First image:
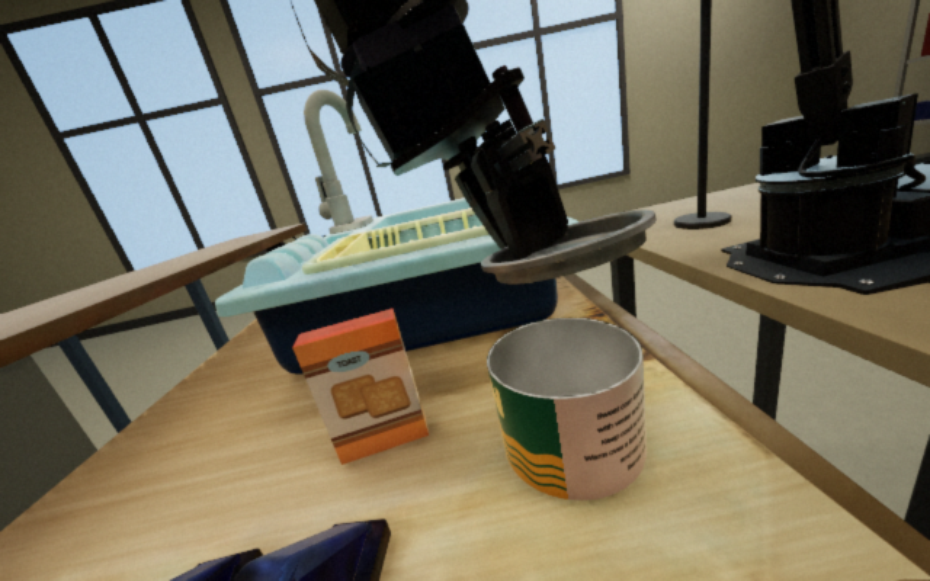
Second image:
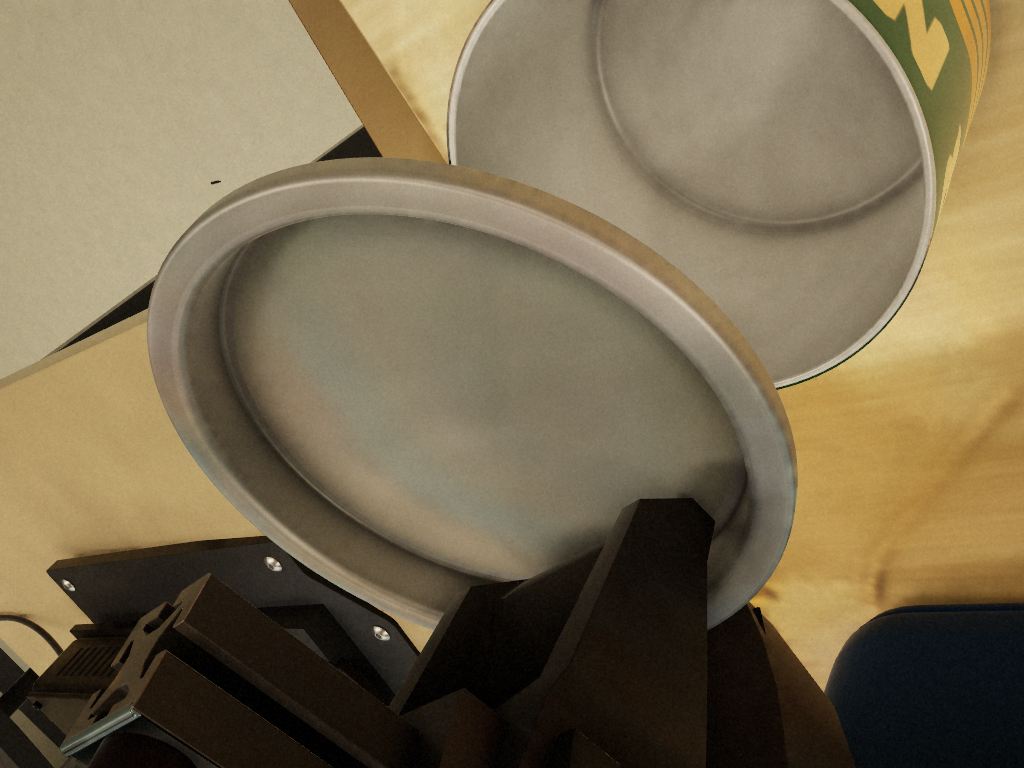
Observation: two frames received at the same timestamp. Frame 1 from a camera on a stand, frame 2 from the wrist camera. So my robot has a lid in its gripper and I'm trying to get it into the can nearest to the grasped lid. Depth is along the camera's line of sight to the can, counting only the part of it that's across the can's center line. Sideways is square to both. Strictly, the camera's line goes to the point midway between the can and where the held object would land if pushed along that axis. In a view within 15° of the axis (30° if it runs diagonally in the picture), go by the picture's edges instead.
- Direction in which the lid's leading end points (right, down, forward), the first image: [0.32, 0.93, 0.19]
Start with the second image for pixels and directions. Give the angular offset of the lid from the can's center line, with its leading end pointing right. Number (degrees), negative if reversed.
-10
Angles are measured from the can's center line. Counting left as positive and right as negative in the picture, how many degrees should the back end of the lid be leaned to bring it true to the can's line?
10°
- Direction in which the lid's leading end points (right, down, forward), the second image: [0.30, -0.67, 0.68]
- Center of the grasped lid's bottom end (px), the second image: (477, 406)
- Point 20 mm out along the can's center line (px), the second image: (603, 275)
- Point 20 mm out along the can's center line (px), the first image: (554, 309)
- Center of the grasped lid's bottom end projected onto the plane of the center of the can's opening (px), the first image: (576, 344)
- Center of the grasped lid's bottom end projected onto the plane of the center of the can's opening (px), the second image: (620, 225)
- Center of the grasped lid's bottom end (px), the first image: (566, 258)
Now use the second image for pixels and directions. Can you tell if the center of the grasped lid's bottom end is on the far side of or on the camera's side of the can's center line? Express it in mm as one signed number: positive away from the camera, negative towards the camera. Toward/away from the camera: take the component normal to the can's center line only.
8
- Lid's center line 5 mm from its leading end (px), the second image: (462, 439)
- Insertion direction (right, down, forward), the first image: [0.20, 0.92, 0.33]
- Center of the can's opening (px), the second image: (664, 194)
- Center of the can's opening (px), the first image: (559, 350)
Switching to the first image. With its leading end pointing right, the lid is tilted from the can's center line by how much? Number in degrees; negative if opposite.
8
